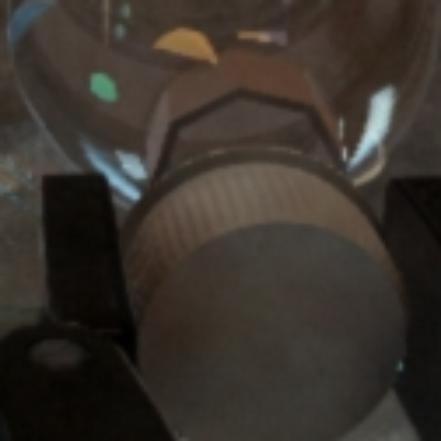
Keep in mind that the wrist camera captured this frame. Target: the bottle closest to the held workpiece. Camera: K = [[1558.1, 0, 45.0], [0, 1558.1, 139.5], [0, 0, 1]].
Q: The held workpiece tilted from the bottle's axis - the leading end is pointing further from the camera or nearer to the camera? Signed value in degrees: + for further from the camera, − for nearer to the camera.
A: 6

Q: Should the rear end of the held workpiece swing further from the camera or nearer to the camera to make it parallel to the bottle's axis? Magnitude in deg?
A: Further, 6 degrees

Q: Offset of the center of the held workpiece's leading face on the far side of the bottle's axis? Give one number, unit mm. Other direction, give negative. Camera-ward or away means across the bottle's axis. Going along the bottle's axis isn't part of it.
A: -2.0

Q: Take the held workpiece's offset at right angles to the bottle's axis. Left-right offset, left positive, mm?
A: 2.0 mm

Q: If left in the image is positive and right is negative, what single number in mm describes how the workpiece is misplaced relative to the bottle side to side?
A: +2.0 mm

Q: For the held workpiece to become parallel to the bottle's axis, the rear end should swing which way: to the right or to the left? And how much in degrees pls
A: Left, 6 degrees

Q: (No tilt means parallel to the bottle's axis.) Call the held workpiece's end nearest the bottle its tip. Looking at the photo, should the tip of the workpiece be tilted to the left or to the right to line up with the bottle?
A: To the right.

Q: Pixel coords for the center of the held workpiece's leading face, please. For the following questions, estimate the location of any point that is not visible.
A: (246, 275)

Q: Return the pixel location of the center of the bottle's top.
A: (248, 176)

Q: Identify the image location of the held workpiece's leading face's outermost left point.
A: (108, 302)

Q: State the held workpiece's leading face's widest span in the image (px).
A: 283 px

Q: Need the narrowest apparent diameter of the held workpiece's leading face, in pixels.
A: 250 px

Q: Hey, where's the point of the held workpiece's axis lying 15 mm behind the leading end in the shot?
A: (271, 341)

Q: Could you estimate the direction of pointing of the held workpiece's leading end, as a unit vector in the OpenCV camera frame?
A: [-0.04, -0.36, 0.93]

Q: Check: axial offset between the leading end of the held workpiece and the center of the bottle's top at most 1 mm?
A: No

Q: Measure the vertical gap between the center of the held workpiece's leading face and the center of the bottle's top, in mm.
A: 25.1 mm

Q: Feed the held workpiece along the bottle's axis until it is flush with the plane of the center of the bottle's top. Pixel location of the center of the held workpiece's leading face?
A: (229, 165)

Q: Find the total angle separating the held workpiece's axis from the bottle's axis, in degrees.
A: 8 degrees
